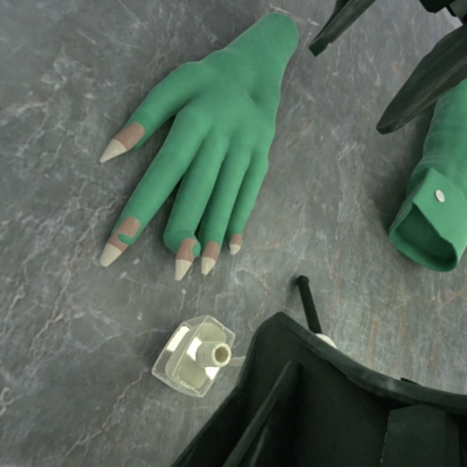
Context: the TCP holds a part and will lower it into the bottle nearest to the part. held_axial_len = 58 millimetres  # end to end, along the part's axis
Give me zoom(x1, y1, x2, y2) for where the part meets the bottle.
zoom(160, 300, 260, 400)
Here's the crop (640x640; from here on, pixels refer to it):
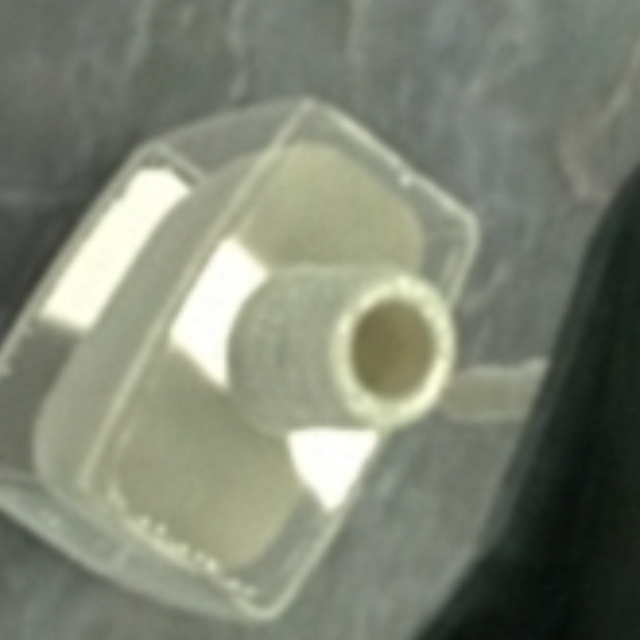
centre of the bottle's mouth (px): [392, 348]
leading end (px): [451, 394]
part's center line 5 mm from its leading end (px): [488, 393]
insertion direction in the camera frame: [-0.56, 0.26, 0.79]
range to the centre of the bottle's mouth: 18.1 cm
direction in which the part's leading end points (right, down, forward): [-0.51, 0.29, 0.81]
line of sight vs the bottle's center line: 32 deg
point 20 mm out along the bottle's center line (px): [557, 345]
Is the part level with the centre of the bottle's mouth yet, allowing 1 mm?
no
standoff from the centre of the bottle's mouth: 7 mm
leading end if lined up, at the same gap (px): [448, 347]
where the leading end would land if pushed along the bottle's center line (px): [395, 394]
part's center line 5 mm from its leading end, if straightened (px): [492, 394]
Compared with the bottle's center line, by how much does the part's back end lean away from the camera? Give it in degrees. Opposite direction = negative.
-3
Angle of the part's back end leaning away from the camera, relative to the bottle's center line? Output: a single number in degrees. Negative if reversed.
-3
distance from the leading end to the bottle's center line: 3 mm
